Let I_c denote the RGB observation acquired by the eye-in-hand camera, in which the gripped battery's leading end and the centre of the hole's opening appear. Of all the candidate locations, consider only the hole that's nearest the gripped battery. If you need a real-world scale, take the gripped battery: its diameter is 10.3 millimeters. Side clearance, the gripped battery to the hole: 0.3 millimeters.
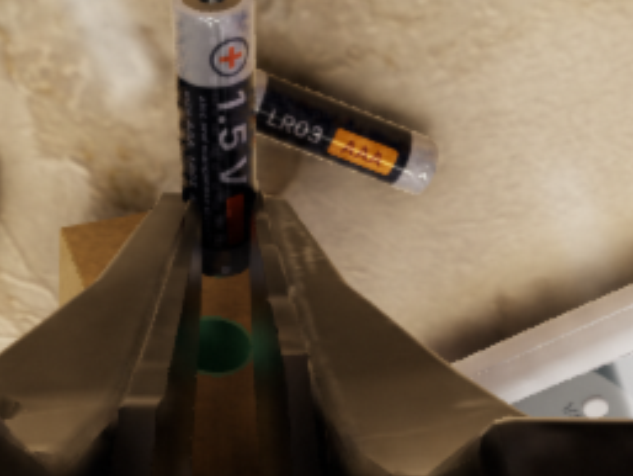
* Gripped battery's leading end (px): (221, 252)
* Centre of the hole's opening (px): (214, 345)
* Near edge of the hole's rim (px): (211, 372)
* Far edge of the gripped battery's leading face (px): (223, 227)
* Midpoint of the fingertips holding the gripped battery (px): (220, 187)
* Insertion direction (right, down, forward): [-0.09, 0.92, 0.39]
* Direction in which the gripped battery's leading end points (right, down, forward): [0.02, 0.87, 0.50]
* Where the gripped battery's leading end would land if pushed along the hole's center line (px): (212, 342)
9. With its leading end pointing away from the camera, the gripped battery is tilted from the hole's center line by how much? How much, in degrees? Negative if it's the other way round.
+7.3
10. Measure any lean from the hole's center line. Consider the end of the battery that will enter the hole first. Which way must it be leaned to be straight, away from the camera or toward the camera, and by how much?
Toward the camera, 7.3°
